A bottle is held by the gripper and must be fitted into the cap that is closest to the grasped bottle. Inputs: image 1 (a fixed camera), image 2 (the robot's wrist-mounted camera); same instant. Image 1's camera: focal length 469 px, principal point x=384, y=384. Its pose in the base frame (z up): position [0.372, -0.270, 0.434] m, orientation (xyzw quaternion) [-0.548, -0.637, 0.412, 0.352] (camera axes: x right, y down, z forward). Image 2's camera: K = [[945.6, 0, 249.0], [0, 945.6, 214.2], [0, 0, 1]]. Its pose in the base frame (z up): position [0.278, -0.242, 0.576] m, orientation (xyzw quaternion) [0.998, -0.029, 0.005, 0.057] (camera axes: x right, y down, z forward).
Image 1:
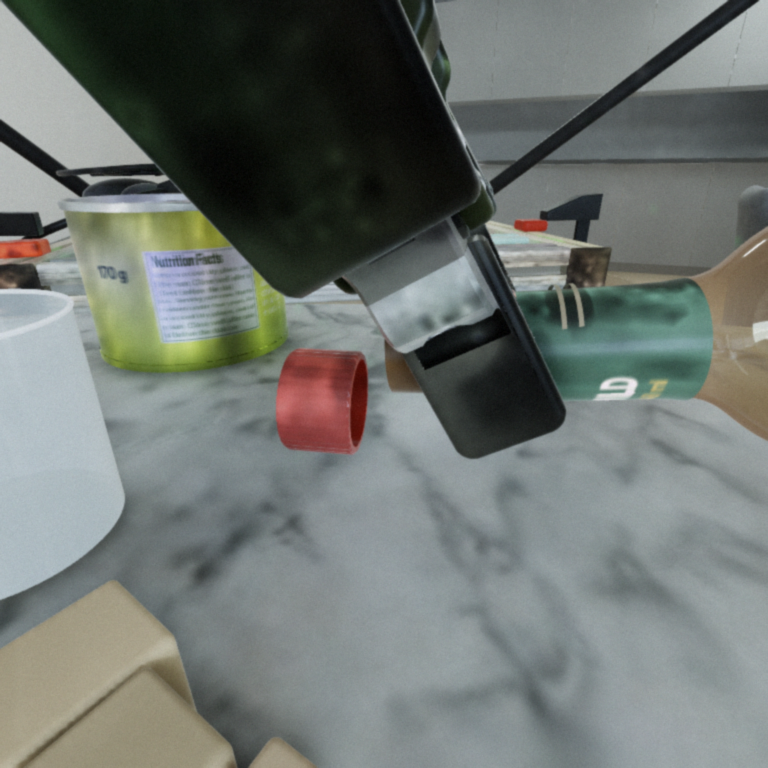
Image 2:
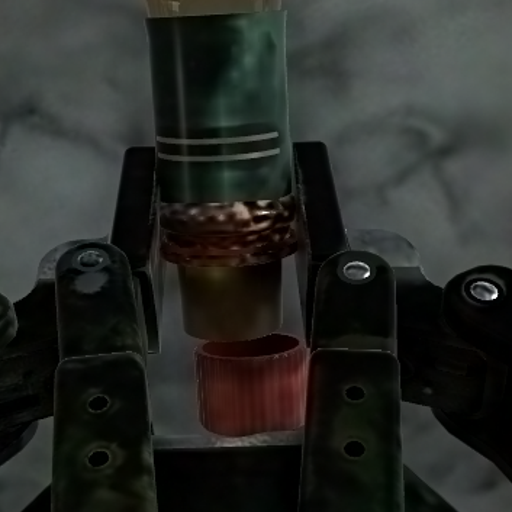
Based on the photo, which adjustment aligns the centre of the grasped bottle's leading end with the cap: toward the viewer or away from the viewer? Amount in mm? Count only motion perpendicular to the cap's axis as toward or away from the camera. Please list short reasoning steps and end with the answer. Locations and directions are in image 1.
Image 1: leading end at x=391, y=350, cap at x=359, y=403
Image 2: leading end at x=232, y=326, cap at x=250, y=345
Let g be the gap along the axis, d the offset away from image 1's camera, and s the offset downward in image 1
s ≈ -12.3 mm
In image 1 it looks 6.4 mm out along the axis: 0.98 g + 0.19 d + 0.01 s = 6.4
In image 2 it looks -3.2 mm across the axis (right is positive): -0.91 d + 0.4 s = -3.2
Solving: g = 7.0 mm, d = -1.9 mm
=> Away, 1.9 mm

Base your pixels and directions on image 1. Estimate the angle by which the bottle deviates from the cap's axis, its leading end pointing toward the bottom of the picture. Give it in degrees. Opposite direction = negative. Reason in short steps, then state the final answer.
Leading end at x=391, y=350
50 mm back along its center line: x=633, y=340
If it were straight, that would be at x=629, y=362
The difference has a component of 21.0 px toward the top of the picture
At about 4.86 px/mm, that's 21.0 / 4.86 = 4.3 mm
Its tail end leans asin(4.3 / 50) = 5° that way, so its leading end points toward the bottom of the picture
=> 5

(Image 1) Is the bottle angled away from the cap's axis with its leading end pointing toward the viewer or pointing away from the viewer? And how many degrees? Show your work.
If it were straight, the bottle would be seen about 83° from end-on
It's seen about 80° from end-on
Its tail end leans 83 - 80 = 3° toward the viewer, so its leading end points away from the viewer
=> Away, 3 degrees
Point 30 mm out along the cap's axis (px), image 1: x=492, y=411
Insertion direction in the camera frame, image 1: [-0.99, -0.06, 0.14]
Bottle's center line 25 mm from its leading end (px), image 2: x=225, y=198
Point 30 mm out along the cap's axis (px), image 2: x=242, y=200
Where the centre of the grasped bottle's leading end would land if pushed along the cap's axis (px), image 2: x=234, y=361
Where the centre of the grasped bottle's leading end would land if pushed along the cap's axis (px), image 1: x=360, y=348
